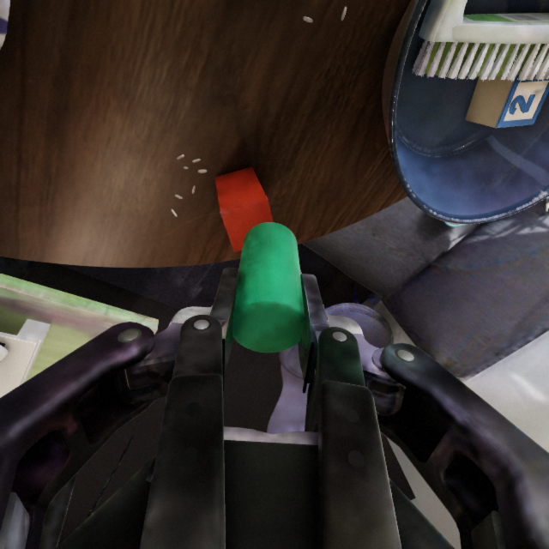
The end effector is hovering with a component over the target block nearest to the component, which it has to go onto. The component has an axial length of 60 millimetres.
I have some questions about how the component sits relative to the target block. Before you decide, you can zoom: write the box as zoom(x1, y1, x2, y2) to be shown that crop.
zoom(180, 170, 380, 370)
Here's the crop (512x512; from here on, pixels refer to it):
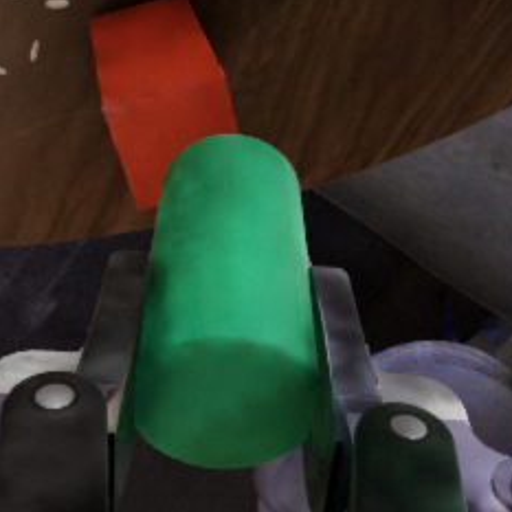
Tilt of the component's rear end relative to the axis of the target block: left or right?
left
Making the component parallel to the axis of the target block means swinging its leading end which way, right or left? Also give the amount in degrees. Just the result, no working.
11° left
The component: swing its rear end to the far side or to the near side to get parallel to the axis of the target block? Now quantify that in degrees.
4° to the far side
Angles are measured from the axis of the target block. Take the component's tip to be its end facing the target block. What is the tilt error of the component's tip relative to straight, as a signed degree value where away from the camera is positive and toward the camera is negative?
+4°
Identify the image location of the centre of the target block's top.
[179, 147]
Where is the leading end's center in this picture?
[230, 193]
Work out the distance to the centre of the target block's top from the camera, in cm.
18.0 cm
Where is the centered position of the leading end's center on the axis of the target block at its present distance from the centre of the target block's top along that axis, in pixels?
[197, 203]
